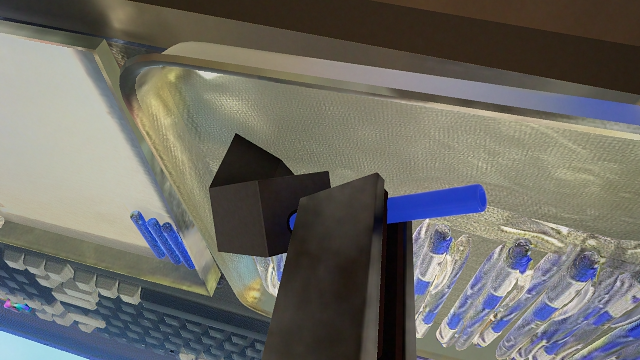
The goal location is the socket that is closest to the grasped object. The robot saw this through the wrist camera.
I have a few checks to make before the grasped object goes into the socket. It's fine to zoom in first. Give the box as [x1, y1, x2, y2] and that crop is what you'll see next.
[260, 170, 360, 270]
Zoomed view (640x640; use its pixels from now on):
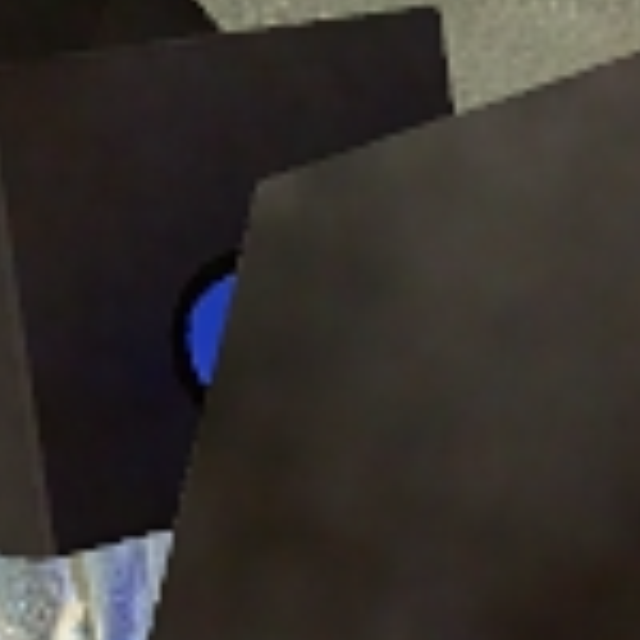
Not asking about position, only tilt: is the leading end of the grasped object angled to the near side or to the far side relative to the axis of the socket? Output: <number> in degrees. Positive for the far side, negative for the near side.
-15
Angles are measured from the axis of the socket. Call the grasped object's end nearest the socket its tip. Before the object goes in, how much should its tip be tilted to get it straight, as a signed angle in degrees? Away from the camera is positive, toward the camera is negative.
+15°
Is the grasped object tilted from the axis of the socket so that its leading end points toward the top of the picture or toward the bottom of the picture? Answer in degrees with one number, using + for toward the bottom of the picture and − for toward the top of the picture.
6
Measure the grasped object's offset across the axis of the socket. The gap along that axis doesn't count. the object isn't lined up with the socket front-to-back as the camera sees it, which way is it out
forward, toward the camera
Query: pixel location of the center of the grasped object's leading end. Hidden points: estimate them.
(215, 342)
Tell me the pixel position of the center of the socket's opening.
(246, 338)
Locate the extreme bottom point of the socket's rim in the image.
(246, 428)
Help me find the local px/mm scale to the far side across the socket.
17.5
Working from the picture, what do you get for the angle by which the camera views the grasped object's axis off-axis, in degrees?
48 degrees
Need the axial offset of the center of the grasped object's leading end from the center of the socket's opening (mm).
4 mm
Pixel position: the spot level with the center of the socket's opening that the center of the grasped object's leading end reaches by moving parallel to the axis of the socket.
(176, 342)
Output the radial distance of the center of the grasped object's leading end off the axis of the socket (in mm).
4 mm
